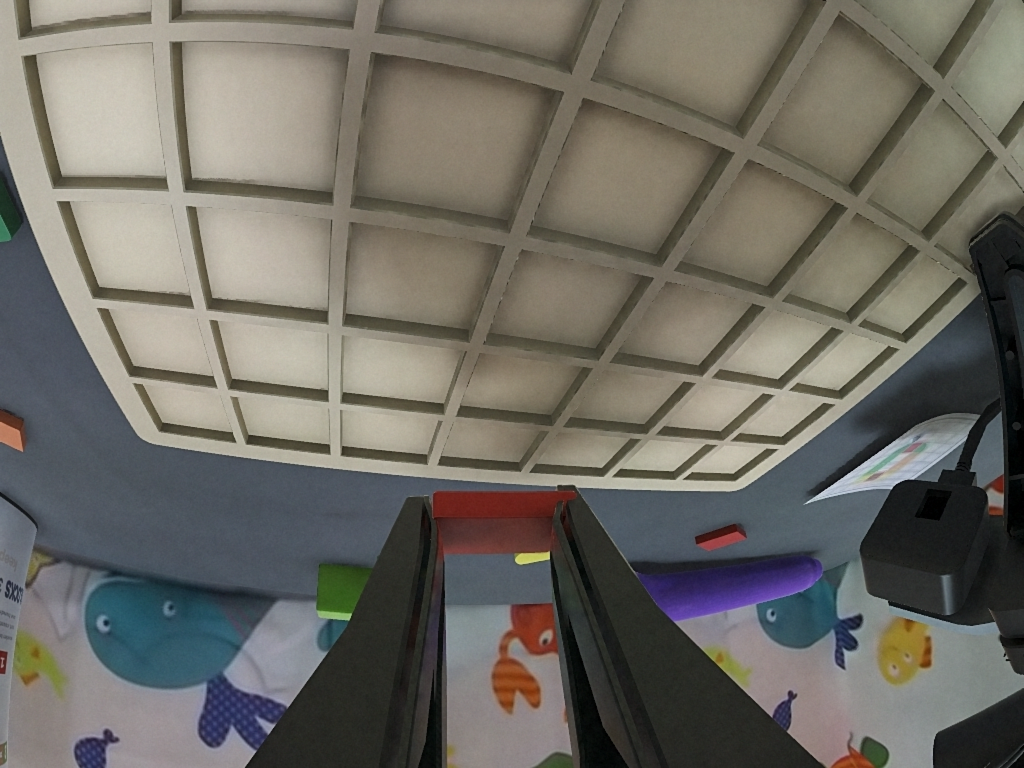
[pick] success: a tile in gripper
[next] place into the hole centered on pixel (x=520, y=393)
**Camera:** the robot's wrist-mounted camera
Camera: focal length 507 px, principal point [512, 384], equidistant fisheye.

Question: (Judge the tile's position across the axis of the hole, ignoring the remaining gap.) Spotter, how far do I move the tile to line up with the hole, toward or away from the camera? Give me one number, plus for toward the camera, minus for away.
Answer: -9.3 mm
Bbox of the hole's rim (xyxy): [456, 353, 592, 425]
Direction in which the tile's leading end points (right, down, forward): [-0.06, -0.83, 0.55]
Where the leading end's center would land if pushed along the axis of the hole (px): [490, 373]
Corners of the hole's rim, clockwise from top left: [480, 353], [592, 368], [552, 425], [456, 416]
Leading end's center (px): [497, 514]
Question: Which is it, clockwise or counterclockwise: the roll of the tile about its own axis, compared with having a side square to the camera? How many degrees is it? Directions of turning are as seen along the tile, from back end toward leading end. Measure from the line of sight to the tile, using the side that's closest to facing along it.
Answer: 8 deg clockwise
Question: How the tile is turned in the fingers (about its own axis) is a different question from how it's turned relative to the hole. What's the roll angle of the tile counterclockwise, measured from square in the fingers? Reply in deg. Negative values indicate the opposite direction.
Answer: -7
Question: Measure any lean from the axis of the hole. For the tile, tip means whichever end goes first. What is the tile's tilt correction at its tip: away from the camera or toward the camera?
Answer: The tip needs 2° away from the camera.
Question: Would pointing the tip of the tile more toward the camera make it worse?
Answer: Yes
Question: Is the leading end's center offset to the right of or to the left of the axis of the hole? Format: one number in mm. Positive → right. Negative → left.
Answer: -6.7
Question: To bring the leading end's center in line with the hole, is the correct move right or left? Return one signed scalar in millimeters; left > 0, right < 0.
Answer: -6.7
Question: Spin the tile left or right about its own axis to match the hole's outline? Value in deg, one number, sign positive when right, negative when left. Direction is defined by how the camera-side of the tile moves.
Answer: 8
